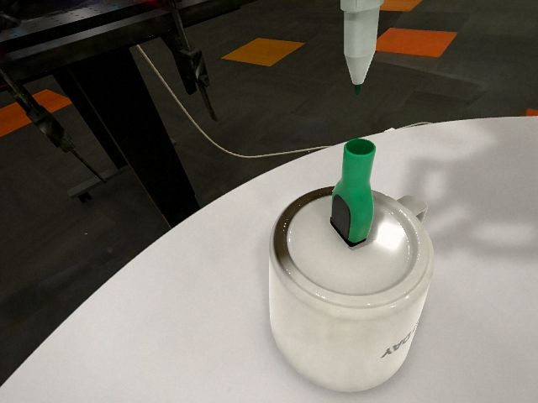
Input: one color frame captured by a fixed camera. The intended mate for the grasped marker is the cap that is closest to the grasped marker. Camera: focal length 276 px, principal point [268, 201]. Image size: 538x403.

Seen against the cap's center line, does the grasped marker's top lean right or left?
Left
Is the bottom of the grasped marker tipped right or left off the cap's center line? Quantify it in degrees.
3 deg right
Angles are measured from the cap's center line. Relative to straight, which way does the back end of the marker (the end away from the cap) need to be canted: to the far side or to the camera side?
Far side
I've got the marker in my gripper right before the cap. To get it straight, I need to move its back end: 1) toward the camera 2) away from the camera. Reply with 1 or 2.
2
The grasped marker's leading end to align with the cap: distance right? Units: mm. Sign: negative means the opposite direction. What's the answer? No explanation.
3
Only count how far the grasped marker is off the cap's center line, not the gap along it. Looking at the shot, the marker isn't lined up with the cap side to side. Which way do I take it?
Right
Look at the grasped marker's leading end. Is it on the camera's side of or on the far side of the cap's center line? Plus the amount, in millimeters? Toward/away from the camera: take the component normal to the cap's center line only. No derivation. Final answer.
2 mm to the far side
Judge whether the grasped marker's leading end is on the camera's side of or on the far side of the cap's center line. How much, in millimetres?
2 mm to the far side
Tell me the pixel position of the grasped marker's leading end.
[357, 97]
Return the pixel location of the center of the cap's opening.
[359, 146]
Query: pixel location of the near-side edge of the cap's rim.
[358, 154]
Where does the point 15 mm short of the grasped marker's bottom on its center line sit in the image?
[359, 47]
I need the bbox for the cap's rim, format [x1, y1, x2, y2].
[346, 139, 373, 154]
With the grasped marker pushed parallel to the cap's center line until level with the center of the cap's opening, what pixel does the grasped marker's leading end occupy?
[352, 142]
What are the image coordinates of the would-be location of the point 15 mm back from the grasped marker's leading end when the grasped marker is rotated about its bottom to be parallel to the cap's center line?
[363, 45]
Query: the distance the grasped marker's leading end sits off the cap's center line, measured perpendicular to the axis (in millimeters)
4
